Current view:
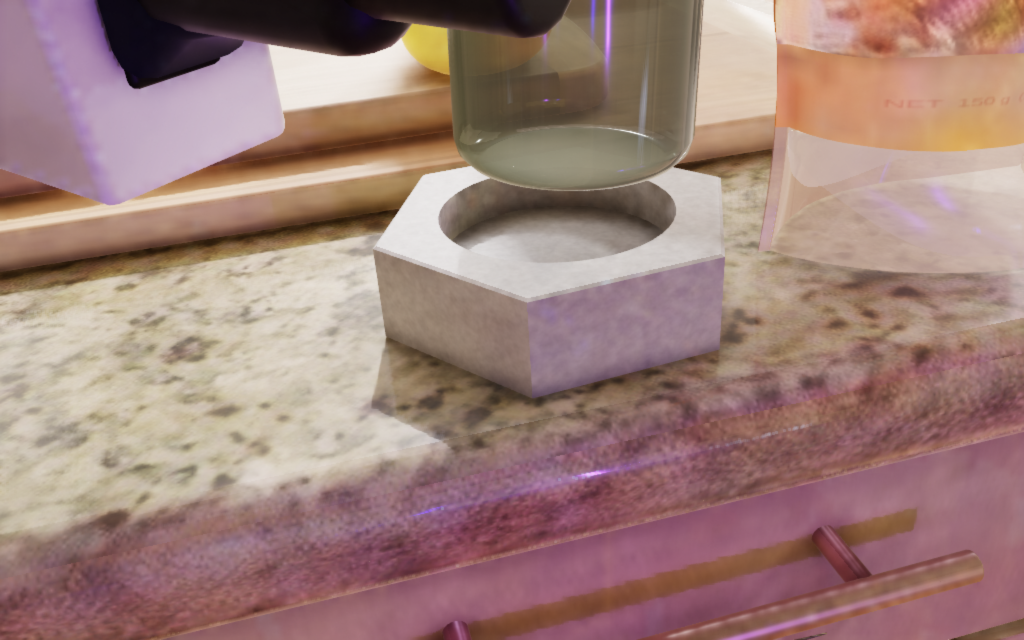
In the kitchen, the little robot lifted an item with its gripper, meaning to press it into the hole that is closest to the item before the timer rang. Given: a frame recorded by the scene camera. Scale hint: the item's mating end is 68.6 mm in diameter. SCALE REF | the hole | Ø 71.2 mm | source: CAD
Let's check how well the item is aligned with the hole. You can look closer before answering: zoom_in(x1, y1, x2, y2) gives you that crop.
zoom_in(290, 0, 810, 520)
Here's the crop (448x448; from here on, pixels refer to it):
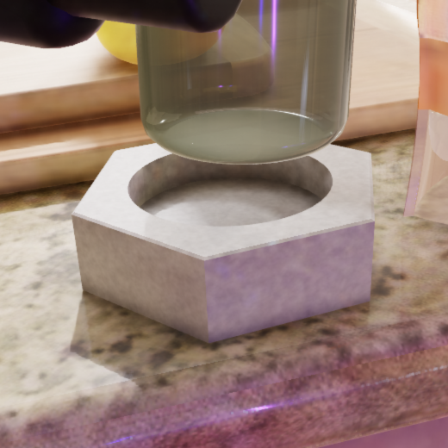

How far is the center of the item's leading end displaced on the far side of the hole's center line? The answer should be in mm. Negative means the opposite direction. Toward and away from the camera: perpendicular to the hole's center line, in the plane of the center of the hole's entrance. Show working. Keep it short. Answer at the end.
Bottom at [243, 134], hole at [229, 180]
Gap along the axis ≈ 16.9 mm
Pushed straight in, it lands at [244, 181]
Its miss has a component of 1.1 px to the near side
Scale that way ≈ 1.14 px/mm
Offset = 1.1 / 1.14 = 1.0 mm
So: -1.0

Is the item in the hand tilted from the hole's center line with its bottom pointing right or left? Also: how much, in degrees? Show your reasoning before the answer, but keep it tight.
Bottom at [243, 134]
30 mm back along its center line: [244, 44]
If it were straight, that would be at [241, 45]
The difference has a component of 2.9 px right
At about 3.14 px/mm, that's 2.9 / 3.14 = 0.9 mm
Its back end leans asin(0.9 / 30) = 2° that way, so its bottom points left
So: 2 degrees left

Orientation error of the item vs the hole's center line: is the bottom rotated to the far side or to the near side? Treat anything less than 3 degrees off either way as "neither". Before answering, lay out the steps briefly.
If it were straight, the item would be seen about 70° from end-on
It's seen about 71° from end-on
Its back end leans 71 - 70 = 1° to the far side, so its bottom points to the near side
So: neither

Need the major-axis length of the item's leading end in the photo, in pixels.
183

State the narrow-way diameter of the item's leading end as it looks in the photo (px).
61

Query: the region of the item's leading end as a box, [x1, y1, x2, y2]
[152, 107, 335, 168]

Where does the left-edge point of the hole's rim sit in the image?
[128, 184]

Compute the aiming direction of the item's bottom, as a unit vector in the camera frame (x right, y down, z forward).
[0.03, 0.87, 0.48]

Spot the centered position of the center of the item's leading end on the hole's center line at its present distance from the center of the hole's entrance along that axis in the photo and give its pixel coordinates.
[227, 134]
